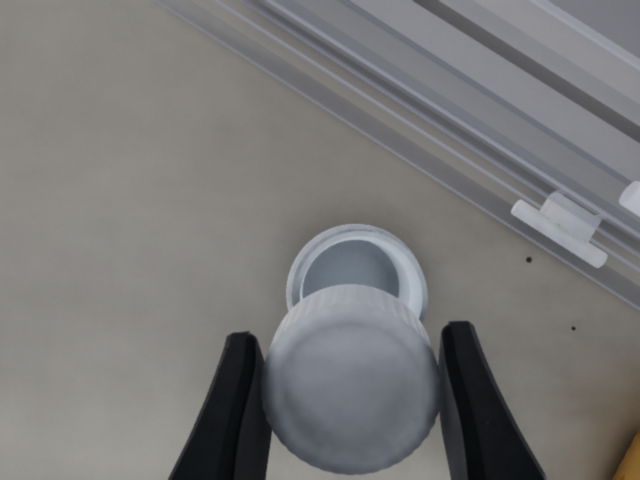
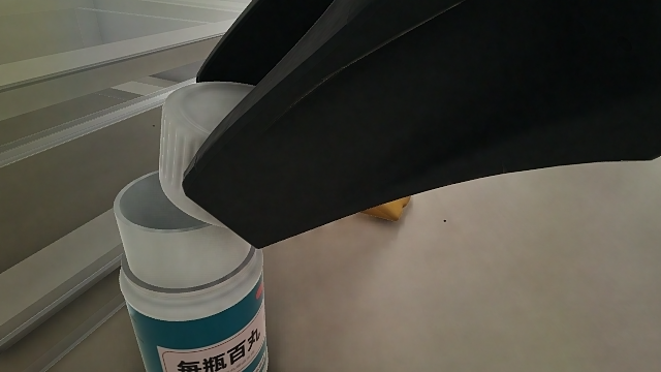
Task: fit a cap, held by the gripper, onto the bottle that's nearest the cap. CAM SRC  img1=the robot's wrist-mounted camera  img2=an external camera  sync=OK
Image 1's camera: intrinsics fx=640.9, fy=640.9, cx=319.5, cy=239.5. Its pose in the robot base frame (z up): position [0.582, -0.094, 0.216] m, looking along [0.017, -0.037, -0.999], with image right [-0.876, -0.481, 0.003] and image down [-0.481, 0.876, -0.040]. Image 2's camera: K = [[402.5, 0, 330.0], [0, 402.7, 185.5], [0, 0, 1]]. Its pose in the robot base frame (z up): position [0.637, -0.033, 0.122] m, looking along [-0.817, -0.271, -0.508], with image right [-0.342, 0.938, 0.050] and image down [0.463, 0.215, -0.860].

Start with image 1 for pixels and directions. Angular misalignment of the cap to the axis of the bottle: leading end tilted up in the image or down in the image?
Up
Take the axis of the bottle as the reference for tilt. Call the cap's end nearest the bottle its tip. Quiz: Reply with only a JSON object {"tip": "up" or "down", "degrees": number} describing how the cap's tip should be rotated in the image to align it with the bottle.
{"tip": "down", "degrees": 12}
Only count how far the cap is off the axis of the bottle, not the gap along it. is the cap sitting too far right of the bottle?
no
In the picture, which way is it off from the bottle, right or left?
left
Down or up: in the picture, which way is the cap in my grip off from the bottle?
down
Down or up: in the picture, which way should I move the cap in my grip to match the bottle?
up
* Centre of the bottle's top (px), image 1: (361, 297)
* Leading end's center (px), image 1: (351, 360)
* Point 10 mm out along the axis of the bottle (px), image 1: (364, 299)
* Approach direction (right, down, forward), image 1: [0.00, 0.04, 1.00]
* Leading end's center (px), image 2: (240, 181)
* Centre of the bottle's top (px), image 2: (183, 194)
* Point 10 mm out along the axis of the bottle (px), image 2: (177, 157)
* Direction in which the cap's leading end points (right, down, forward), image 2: [-0.26, 0.82, 0.52]
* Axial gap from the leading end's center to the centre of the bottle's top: 4 mm
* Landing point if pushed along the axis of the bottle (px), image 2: (241, 197)
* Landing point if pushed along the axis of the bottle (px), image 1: (350, 358)
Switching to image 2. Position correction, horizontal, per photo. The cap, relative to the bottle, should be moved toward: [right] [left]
Left
